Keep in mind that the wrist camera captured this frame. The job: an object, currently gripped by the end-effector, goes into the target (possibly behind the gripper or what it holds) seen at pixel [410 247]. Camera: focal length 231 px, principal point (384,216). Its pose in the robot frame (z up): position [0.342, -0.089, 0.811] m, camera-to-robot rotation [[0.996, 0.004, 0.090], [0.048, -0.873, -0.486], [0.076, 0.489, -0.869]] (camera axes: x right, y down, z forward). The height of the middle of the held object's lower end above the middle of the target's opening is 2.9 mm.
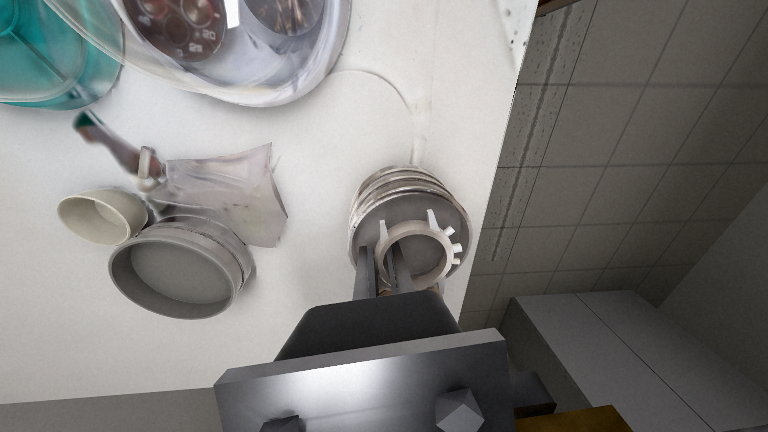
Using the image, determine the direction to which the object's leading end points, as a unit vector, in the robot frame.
[0.01, -0.06, -1.00]

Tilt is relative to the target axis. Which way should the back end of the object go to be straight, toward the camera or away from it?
Away from the camera, by 3°.

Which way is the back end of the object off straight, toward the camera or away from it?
Toward the camera, by 3°.

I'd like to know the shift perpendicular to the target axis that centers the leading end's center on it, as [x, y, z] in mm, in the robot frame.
[-0.1, 0.5, 0.0]

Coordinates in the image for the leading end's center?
(412,251)

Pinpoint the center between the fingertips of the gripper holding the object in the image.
(380,256)

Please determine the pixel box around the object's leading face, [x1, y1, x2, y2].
[375, 218, 448, 280]

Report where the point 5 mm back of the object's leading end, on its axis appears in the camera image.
(413,257)

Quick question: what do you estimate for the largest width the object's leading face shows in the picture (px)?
74

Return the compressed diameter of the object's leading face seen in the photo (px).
61

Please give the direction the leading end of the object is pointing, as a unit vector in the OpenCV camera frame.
[-0.07, -0.44, 0.90]

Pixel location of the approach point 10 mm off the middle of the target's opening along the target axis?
(414,259)

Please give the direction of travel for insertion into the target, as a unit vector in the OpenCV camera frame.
[-0.08, -0.49, 0.87]

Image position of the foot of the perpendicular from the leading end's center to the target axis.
(411,251)

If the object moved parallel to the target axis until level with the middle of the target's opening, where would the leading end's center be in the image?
(411,248)

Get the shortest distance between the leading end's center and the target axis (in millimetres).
0.5
